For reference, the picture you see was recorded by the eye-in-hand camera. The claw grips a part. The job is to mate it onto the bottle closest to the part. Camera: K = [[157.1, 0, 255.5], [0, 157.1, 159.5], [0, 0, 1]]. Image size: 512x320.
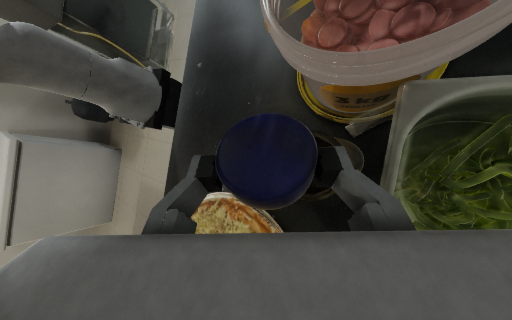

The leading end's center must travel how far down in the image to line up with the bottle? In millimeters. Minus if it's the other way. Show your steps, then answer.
Leading end at (267, 165), bottle at (303, 164)
Gap along the axis ≈ 23.5 mm
Pushed straight on, it lands at (279, 165)
Its miss has a component of 1.2 px down in the image
Scale that way ≈ 1.32 px/mm
Offset = 1.2 / 1.32 = 0.9 mm
=> -0.9

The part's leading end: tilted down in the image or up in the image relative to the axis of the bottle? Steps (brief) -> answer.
Leading end at (267, 165)
20 mm back along its center line: (263, 148)
If it were straight, that would be at (253, 164)
The difference has a component of 16.7 px up in the image
At about 1.85 px/mm, that's 16.7 / 1.85 = 9.0 mm
Its back end leans asin(9.0 / 20) = 27° that way, so its leading end points down in the image
=> down

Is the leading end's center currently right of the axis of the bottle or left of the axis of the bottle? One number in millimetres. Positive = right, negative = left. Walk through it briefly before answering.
Leading end at (267, 165), bottle at (303, 164)
Gap along the axis ≈ 23.5 mm
Pushed straight on, it lands at (279, 165)
Its miss has a component of 24.5 px left
Scale that way ≈ 1.31 px/mm
Offset = 24.5 / 1.31 = 18.7 mm
=> -18.7

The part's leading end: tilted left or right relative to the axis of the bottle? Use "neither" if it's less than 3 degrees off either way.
left
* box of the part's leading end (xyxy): [225, 131, 313, 210]
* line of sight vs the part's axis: 29 degrees
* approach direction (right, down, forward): [0.45, 0.05, 0.89]
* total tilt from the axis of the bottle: 31 degrees
